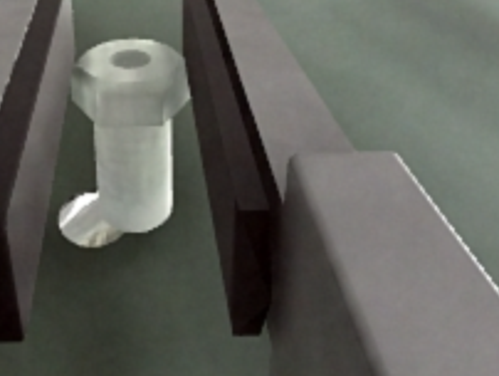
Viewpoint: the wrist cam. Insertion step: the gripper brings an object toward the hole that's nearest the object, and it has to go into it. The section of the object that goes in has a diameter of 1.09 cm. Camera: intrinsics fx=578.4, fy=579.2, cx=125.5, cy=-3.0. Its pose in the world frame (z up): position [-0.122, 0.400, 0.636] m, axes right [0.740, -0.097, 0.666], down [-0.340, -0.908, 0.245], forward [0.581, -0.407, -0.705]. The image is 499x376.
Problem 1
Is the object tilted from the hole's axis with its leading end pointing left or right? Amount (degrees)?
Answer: left, 0.5 deg
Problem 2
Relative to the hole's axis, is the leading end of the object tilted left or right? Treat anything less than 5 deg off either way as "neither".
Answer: neither
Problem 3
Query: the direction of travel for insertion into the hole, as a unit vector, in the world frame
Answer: [0.00, -1.00, -0.10]
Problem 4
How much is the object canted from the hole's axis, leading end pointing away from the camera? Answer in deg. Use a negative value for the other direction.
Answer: -8.7
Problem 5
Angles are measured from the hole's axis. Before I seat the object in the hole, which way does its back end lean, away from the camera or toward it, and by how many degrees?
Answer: Away from the camera, by 8.7 degrees.
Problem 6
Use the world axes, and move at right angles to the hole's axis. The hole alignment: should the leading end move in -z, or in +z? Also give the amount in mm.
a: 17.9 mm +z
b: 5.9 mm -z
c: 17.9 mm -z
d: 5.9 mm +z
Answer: b
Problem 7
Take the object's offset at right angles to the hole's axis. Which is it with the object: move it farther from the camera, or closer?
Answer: Move it farther from the camera, 2.5 mm.
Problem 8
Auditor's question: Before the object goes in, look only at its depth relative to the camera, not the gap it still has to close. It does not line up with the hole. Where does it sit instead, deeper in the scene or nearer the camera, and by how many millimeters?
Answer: Nearer the camera, 2.5 mm
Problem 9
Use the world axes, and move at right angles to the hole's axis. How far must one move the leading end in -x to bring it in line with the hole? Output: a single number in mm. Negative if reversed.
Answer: 3.4
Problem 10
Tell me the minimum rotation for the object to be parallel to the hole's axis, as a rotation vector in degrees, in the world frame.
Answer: [7, -1, 6]
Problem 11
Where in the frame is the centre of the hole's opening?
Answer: [94, 216]
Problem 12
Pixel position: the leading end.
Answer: [135, 209]
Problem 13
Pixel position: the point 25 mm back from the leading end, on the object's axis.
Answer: [130, 59]
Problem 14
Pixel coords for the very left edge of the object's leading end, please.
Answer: [98, 211]
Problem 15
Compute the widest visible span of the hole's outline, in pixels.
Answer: 72 px
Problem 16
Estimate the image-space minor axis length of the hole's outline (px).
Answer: 58 px
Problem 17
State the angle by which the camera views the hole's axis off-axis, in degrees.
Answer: 41.3 deg
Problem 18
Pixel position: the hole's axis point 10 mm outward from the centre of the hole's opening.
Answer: [90, 169]
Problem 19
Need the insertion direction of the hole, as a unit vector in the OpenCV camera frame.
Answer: [0.03, 0.88, 0.47]
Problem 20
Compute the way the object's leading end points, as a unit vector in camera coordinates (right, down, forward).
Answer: [0.03, 0.94, 0.33]
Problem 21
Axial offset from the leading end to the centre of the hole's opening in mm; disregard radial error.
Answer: 3.7 mm
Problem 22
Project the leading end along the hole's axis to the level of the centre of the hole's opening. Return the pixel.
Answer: [135, 226]
